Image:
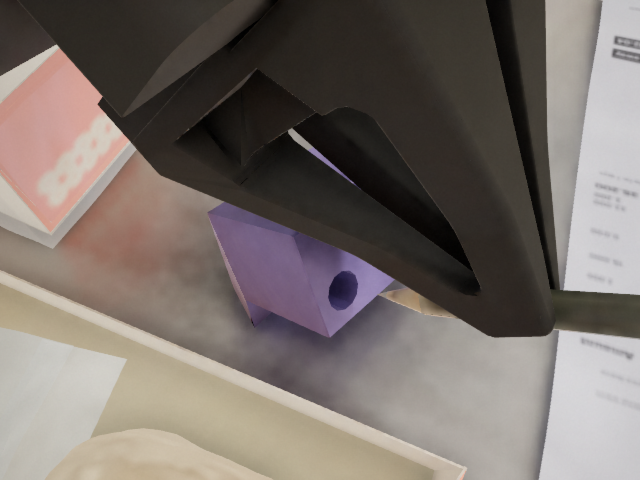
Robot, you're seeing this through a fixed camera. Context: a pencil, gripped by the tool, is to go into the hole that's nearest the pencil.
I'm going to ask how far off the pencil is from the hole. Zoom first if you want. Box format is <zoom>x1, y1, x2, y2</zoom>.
<zoom>300, 230, 440, 370</zoom>
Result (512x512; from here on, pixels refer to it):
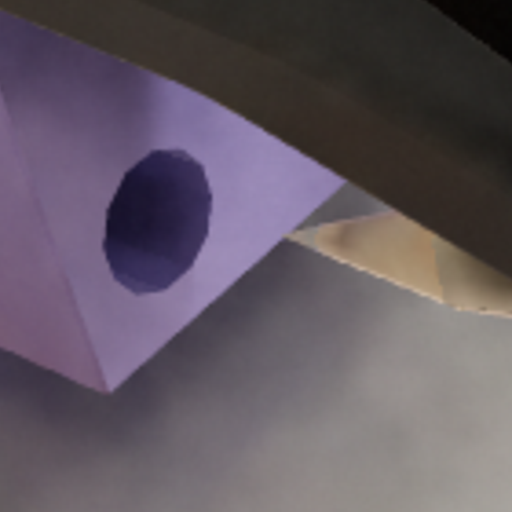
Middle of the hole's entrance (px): (159, 221)
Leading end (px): (280, 235)
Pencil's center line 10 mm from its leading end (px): (394, 245)
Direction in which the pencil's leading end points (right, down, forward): [-0.68, 0.01, 0.73]
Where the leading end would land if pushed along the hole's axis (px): (217, 213)

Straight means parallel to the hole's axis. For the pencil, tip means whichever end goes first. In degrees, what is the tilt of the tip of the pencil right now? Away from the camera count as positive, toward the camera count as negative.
+3°

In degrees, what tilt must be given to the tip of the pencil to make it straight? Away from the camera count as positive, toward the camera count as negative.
-3°

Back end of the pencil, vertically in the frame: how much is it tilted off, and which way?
10°, up

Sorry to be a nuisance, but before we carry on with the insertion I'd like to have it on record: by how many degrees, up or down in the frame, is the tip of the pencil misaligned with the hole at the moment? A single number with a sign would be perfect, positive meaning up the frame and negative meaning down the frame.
-10°

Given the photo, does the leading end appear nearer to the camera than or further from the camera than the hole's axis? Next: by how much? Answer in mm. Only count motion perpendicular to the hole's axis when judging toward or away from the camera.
5.6 mm further

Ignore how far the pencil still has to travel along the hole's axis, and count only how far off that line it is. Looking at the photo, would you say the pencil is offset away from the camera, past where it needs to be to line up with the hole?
Yes
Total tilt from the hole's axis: 11°
